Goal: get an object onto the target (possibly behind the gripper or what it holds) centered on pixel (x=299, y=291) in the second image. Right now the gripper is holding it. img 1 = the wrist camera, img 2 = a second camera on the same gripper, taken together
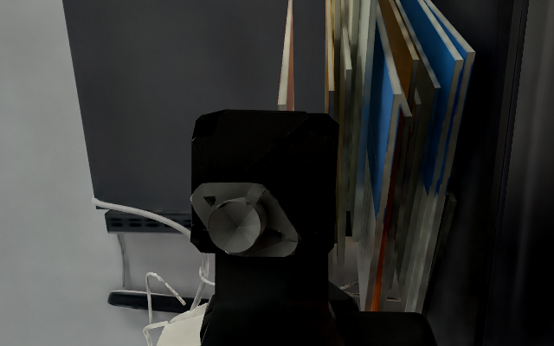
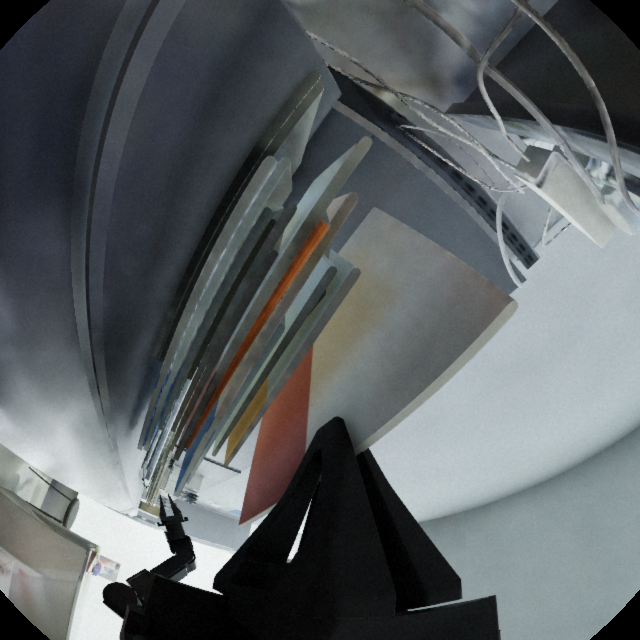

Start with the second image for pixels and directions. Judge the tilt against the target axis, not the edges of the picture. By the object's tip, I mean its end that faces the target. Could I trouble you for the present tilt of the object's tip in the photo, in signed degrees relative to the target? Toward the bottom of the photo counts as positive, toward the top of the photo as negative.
-3°
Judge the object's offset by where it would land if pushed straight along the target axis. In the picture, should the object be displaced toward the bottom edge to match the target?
No
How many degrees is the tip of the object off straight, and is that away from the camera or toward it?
2°, away from the camera
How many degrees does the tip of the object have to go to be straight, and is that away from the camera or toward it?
2°, toward the camera
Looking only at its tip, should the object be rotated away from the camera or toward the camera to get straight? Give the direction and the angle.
Toward the camera, 2°
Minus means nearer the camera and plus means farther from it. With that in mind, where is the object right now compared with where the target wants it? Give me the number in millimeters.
-24 mm
